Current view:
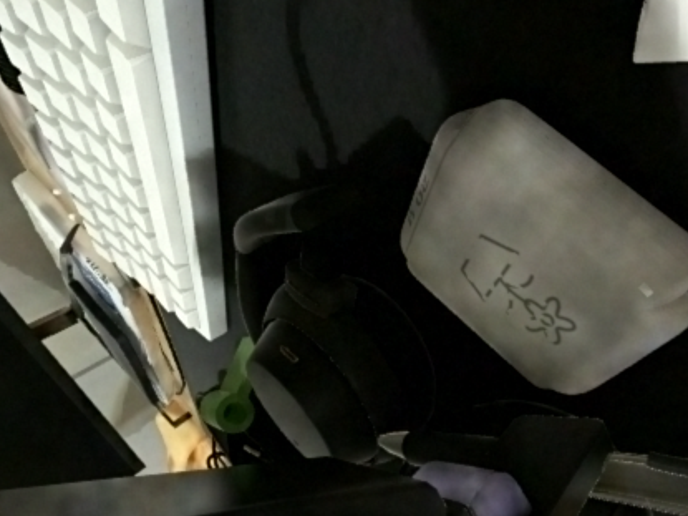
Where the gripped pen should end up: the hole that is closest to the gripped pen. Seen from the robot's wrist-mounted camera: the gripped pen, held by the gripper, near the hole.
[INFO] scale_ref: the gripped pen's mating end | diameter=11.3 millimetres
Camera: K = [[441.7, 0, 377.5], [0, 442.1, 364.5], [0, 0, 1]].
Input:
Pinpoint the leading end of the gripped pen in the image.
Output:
(382, 440)
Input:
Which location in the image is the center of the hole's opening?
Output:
(235, 413)
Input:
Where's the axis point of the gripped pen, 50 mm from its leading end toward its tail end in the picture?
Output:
(499, 460)
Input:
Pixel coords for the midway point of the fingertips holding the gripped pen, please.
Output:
(574, 456)
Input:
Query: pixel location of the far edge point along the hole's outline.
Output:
(246, 416)
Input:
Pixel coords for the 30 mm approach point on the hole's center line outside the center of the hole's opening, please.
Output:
(252, 419)
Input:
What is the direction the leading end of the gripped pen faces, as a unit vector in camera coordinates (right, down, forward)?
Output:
[-0.58, 0.04, 0.81]
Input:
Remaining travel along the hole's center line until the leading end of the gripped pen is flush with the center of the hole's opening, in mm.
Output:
Hard to tell at this size: probably 134 to 165 mm. A closer look would settle it.
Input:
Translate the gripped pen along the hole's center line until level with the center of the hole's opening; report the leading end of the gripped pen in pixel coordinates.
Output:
(237, 403)
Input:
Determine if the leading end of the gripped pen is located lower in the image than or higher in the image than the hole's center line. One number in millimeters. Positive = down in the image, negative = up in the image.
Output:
-6.5
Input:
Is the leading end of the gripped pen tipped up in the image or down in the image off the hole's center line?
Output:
Down
